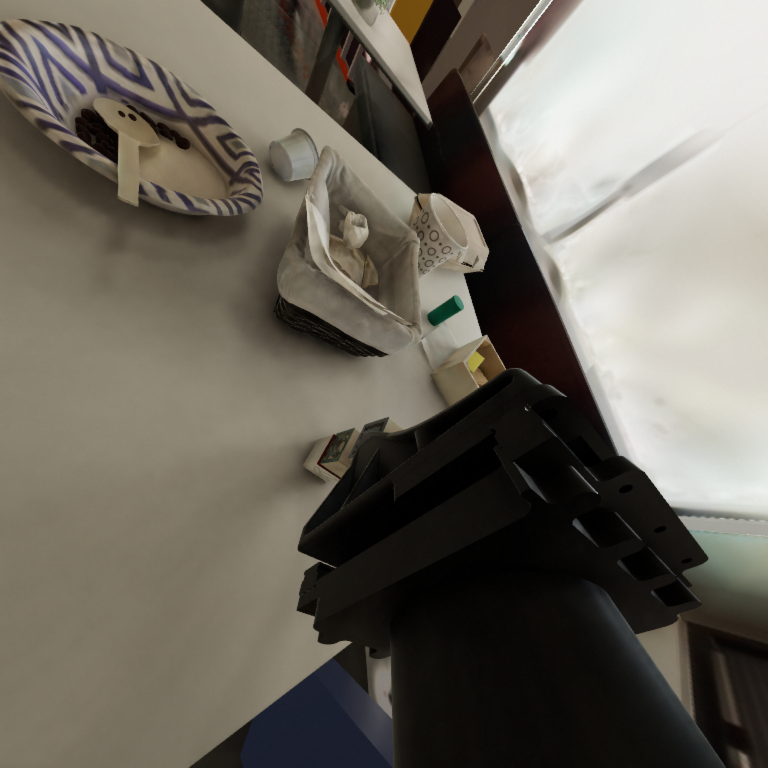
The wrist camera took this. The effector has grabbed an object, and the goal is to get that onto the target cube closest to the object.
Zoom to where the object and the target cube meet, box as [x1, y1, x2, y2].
[300, 400, 400, 500]
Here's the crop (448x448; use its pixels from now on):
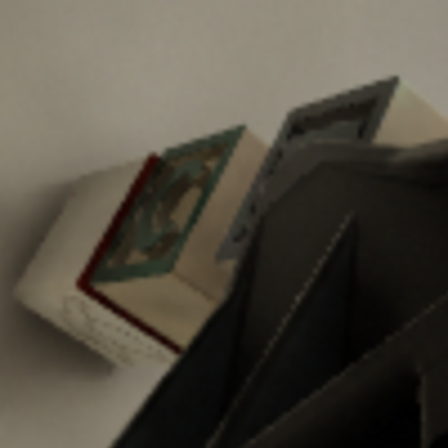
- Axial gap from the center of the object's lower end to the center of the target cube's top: 10.4 mm
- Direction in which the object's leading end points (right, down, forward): [-0.61, 0.33, 0.72]
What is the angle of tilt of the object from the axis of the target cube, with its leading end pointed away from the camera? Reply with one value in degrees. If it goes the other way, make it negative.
1
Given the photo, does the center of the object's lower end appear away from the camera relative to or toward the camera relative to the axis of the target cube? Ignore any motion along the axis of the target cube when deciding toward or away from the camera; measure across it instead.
Away
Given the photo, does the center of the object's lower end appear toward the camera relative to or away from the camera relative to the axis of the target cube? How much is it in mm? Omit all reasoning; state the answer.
Away, 2.4 mm
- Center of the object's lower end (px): [319, 232]
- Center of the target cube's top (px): [273, 241]
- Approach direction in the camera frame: [-0.63, 0.31, 0.71]
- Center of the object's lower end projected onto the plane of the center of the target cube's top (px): [284, 238]
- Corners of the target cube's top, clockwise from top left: [246, 122], [364, 215], [302, 367], [167, 272]
